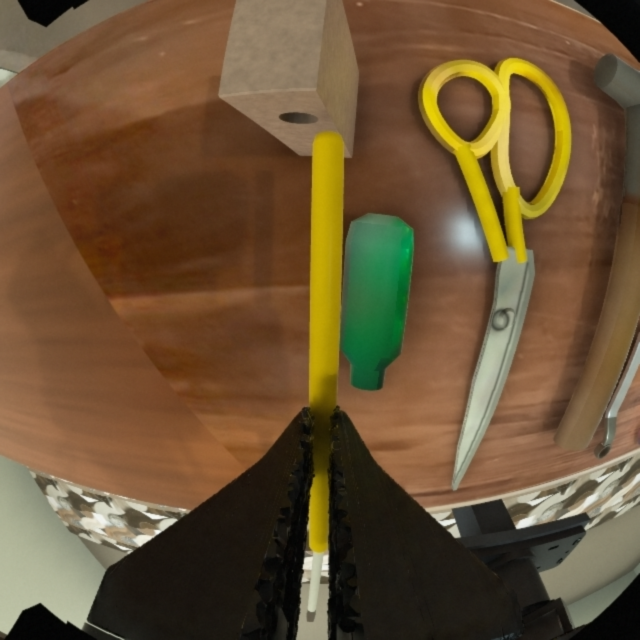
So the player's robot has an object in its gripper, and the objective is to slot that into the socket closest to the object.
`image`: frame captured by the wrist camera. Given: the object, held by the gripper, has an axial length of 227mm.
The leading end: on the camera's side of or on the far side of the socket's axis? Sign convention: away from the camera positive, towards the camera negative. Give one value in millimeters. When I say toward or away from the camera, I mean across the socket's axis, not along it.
-7
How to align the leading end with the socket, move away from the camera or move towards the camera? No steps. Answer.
Away
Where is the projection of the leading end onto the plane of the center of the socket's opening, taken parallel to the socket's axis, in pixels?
[330, 113]
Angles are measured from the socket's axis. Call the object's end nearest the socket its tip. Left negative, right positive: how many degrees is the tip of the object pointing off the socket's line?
-3°
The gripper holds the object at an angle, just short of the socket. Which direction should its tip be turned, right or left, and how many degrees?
Right, 3 degrees
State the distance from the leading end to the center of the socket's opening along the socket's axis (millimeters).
6
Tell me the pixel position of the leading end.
[328, 133]
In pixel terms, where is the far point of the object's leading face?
[327, 137]
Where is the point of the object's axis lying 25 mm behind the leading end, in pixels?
[325, 226]
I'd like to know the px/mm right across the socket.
3.6
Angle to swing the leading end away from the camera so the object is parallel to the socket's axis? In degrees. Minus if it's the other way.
-4
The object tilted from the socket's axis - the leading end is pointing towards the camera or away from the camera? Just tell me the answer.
Away
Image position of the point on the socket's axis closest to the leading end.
[296, 137]
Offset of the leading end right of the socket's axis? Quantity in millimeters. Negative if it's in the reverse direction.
8
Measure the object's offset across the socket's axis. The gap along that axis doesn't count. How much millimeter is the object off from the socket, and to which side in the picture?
8 mm to the right
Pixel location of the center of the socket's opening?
[298, 118]
